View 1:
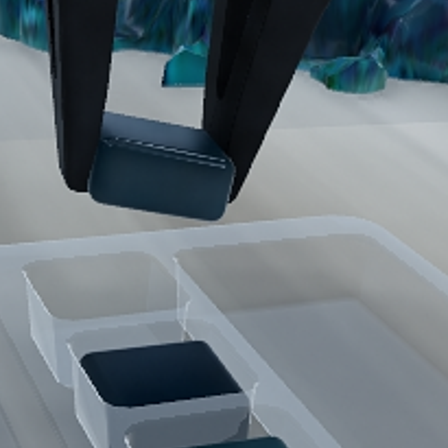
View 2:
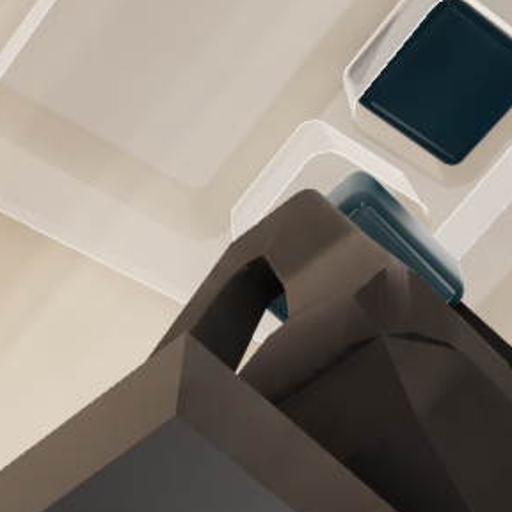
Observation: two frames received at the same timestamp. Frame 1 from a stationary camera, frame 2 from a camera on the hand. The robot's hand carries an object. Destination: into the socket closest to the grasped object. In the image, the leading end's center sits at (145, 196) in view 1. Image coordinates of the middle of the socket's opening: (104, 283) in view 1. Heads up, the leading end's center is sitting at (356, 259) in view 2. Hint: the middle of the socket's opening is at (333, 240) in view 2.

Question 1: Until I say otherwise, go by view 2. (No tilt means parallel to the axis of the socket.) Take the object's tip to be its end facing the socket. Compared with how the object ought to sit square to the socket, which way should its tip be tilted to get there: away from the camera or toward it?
Toward it
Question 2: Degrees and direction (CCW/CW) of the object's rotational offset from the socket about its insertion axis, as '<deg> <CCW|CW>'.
8.7 CW
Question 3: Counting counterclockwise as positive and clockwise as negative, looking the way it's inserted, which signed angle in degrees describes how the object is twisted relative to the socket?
-8.7°
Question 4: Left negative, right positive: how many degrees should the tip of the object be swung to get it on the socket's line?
-7.8°
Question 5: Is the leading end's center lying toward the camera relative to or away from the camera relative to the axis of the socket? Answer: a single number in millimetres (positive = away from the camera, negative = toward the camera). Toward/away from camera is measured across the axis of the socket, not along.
-6.9
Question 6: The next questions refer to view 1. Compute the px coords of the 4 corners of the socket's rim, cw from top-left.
(19, 263), (148, 250), (195, 305), (55, 321)
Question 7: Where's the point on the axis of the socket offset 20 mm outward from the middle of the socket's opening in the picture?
(106, 162)
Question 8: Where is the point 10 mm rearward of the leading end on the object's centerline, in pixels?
(159, 132)
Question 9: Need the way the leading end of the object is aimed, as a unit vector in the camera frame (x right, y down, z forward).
[-0.23, 0.90, 0.36]
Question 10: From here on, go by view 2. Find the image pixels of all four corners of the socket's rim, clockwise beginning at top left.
(322, 143), (440, 216), (343, 327), (224, 264)
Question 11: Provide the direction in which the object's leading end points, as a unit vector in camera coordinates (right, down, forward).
[-0.07, -0.45, 0.89]
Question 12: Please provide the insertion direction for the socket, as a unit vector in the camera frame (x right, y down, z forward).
[-0.24, -0.54, 0.81]
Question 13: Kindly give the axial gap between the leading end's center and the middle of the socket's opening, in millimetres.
16.2 mm
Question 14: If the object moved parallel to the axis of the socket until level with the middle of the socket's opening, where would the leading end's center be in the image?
(333, 197)
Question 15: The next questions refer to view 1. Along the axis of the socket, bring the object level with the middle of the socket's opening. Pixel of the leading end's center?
(143, 295)
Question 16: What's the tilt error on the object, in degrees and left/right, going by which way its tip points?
10.7° left
